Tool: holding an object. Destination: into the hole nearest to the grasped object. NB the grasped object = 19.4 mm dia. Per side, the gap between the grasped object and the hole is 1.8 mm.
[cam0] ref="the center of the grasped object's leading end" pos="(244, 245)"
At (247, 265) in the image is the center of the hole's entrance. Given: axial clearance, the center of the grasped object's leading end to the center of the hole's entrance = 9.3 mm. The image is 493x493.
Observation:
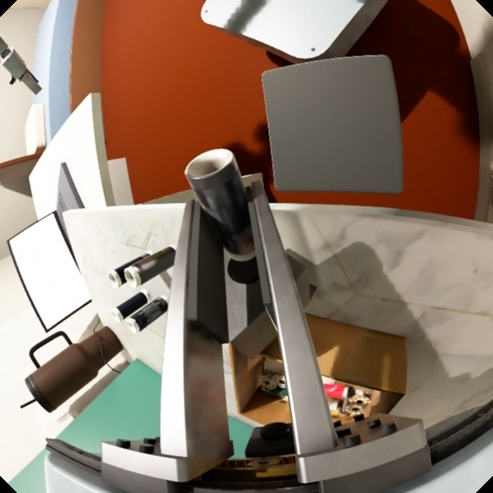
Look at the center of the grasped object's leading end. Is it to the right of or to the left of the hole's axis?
right

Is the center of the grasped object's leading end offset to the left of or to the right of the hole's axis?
right

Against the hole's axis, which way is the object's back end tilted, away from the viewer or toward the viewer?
toward

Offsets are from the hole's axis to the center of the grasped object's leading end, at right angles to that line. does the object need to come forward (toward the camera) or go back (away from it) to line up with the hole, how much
forward, 5.1 mm

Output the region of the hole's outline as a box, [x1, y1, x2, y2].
[227, 247, 269, 283]

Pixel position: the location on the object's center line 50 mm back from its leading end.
(210, 165)

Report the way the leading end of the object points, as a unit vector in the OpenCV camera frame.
[0.25, 0.59, 0.77]

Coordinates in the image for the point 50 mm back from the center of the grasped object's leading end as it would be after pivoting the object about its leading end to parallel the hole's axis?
(210, 164)

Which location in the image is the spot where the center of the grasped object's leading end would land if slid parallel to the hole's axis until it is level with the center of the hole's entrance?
(249, 256)
